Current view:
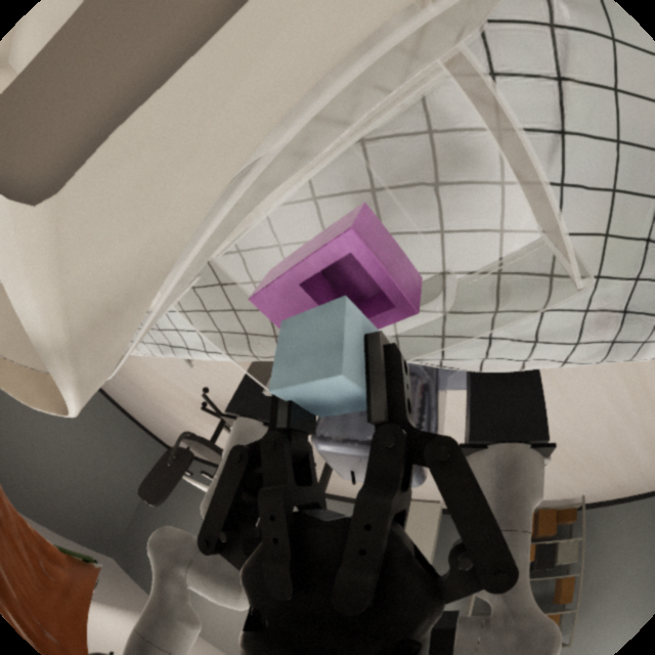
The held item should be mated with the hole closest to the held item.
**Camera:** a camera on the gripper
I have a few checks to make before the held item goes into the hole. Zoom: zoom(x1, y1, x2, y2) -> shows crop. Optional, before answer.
zoom(210, 170, 460, 420)
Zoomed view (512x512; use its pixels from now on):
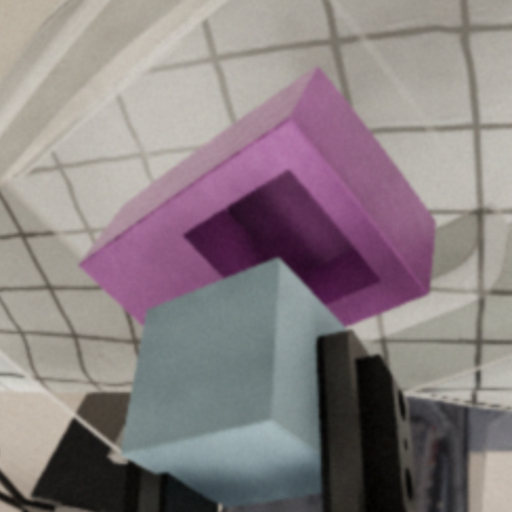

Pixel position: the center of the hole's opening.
(279, 256)

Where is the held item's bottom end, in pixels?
(255, 325)

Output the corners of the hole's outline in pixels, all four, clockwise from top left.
(181, 235), (289, 168), (381, 281), (271, 327)

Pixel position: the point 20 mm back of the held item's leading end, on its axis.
(249, 405)

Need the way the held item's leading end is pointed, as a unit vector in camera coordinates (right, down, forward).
[0.07, -0.82, 0.57]

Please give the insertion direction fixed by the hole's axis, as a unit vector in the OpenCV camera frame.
[0.29, -0.69, 0.67]

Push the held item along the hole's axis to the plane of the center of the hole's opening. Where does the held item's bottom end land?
(280, 262)

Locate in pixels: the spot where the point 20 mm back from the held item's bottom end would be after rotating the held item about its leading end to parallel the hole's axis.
(228, 393)

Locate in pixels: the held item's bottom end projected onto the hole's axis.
(254, 320)

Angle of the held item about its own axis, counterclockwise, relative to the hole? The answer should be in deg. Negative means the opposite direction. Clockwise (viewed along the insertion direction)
-9

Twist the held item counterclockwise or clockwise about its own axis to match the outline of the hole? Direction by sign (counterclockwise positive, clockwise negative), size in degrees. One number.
9

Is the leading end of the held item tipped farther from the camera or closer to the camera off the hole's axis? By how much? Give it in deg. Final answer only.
6° closer

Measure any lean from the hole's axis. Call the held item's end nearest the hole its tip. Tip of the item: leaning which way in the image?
Left

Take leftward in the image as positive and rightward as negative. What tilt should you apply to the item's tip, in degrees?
-15°

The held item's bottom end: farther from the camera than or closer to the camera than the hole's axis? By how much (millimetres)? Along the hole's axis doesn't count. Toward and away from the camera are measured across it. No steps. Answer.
2 mm farther

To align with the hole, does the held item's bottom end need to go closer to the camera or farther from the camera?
Closer

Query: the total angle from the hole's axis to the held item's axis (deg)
16
